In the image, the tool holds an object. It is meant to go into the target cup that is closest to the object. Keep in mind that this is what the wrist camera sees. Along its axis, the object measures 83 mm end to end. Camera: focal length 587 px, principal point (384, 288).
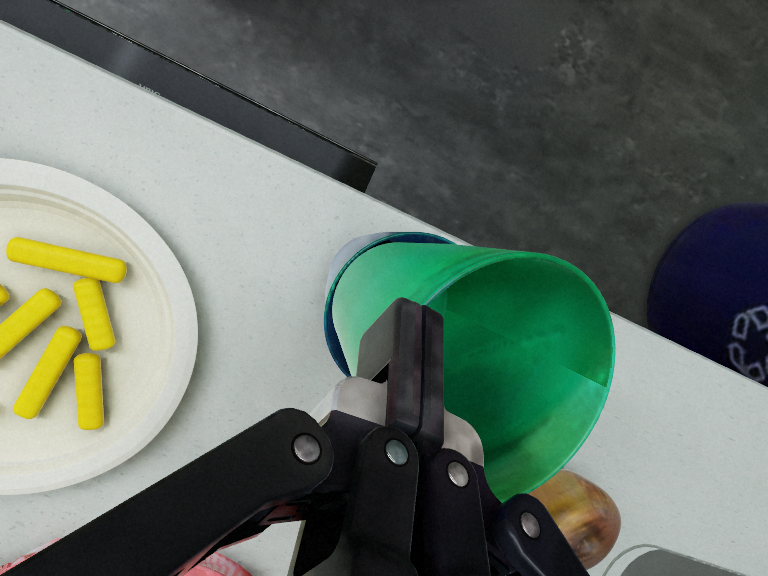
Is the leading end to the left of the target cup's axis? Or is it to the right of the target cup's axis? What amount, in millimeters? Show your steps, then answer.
Leading end at (391, 303), target cup at (410, 317)
Gap along the axis ≈ 21.7 mm
Pushed straight in, it lands at (379, 290)
Its miss has a component of 30.5 px left
Scale that way ≈ 2.16 px/mm
Offset = 30.5 / 2.16 = 14.1 mm
=> 14.1 mm left
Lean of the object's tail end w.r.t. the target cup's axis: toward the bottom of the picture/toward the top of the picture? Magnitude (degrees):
2° down
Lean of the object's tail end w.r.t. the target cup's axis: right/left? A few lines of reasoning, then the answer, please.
Leading end at (391, 303)
50 mm back along its center line: (451, 347)
If it were straight, that would be at (428, 344)
The difference has a component of 23.3 px right
At about 2.89 px/mm, that's 23.3 / 2.89 = 8.1 mm
Its tail end leans asin(8.1 / 50) = 9° that way, so its leading end points left
=> Right
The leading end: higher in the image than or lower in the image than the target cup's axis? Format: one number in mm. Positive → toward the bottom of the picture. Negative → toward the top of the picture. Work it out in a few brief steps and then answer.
Leading end at (391, 303), target cup at (410, 317)
Gap along the axis ≈ 21.7 mm
Pushed straight in, it lands at (379, 290)
Its miss has a component of 29.3 px toward the top of the picture
Scale that way ≈ 2.14 px/mm
Offset = 29.3 / 2.14 = 13.7 mm
=> -13.7
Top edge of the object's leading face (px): (392, 241)
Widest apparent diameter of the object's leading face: 126 px
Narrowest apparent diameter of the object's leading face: 110 px
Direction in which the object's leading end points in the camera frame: [-0.38, -0.27, 0.88]
